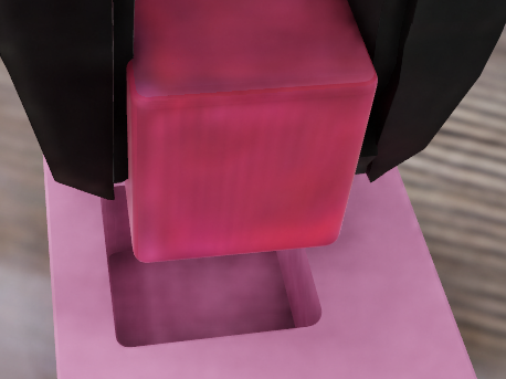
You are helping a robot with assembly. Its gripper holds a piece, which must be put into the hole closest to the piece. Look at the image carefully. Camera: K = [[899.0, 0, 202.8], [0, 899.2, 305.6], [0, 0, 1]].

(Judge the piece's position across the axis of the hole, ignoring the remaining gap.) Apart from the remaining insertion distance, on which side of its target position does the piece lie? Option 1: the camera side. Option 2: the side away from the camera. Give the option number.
2

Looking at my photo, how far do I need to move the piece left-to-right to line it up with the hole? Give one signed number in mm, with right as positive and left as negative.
-1.6 mm

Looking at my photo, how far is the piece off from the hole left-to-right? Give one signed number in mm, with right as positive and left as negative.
+1.6 mm
